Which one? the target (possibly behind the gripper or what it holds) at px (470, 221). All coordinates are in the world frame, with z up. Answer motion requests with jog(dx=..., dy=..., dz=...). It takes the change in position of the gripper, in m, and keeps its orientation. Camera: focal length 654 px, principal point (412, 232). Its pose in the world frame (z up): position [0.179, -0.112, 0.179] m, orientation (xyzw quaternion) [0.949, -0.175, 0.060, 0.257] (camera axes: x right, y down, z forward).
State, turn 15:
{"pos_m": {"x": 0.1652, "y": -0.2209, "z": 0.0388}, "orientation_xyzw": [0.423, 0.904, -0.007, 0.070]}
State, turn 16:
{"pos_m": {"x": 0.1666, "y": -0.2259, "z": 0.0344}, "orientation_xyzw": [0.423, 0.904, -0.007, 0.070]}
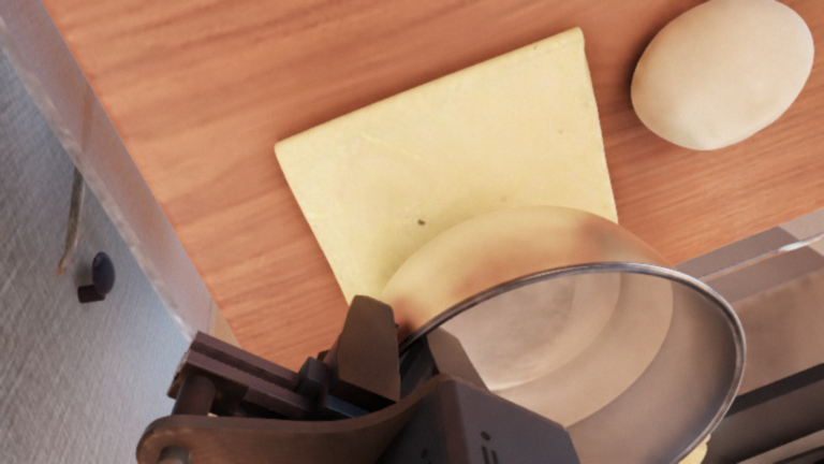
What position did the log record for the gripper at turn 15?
{"x": 0.1652, "y": -0.2209, "z": 0.0388}
